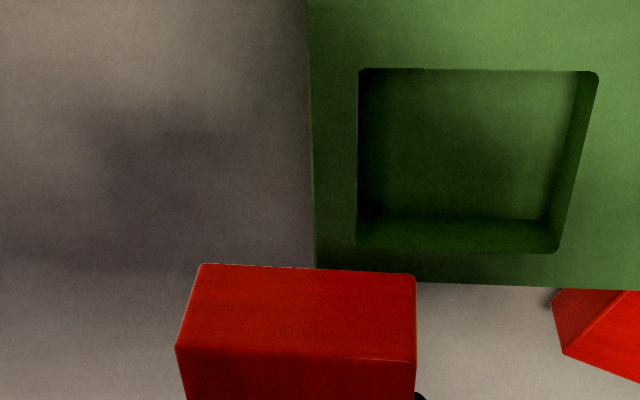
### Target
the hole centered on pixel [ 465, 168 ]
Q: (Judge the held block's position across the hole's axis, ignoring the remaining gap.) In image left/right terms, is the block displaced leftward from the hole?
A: Yes

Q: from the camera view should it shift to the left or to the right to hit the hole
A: to the right

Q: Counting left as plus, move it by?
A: -24.1 mm

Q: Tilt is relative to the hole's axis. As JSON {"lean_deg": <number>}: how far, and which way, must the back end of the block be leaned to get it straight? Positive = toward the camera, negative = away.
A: {"lean_deg": 3}

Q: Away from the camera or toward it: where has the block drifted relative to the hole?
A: Away from it

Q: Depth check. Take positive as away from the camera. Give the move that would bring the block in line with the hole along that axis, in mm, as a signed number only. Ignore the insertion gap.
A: -20.3

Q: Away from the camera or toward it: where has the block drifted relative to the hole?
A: Away from it
